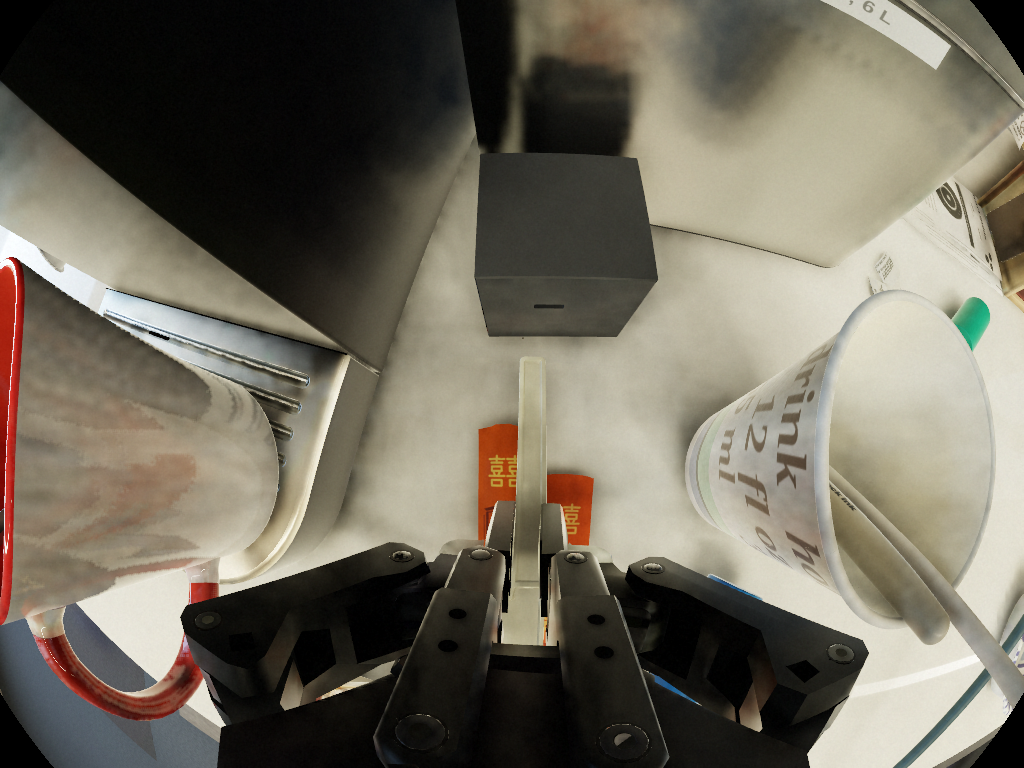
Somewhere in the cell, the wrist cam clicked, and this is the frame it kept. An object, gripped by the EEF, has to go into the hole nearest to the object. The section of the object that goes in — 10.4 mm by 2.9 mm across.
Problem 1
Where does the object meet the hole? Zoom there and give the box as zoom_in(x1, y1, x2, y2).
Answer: zoom_in(380, 250, 620, 490)
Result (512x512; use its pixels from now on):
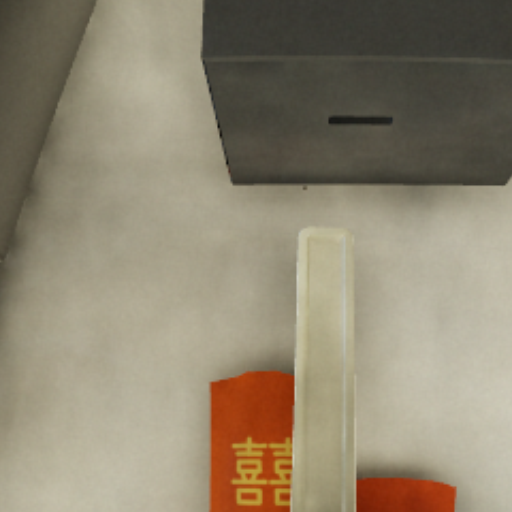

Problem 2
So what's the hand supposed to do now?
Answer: Shift the object 6.5 mm right and 1.4 mm towards the camera. Then slide it straight in.

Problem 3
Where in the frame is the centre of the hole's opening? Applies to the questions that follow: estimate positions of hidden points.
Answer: (360, 120)

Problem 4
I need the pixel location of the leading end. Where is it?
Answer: (325, 229)

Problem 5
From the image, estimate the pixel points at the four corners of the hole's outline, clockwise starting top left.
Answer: (328, 116), (393, 116), (391, 124), (328, 124)

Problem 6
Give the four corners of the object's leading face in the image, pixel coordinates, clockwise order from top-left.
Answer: (298, 226), (353, 227), (352, 232), (298, 231)

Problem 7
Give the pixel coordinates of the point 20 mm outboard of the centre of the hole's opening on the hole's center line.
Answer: (363, 228)

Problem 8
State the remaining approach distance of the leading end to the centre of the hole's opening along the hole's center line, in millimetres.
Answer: 19.7 mm

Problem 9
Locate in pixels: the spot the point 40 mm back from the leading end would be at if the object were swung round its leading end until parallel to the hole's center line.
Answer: (327, 462)

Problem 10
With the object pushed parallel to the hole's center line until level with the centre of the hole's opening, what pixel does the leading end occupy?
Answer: (324, 124)

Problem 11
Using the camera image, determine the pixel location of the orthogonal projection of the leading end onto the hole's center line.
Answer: (363, 227)
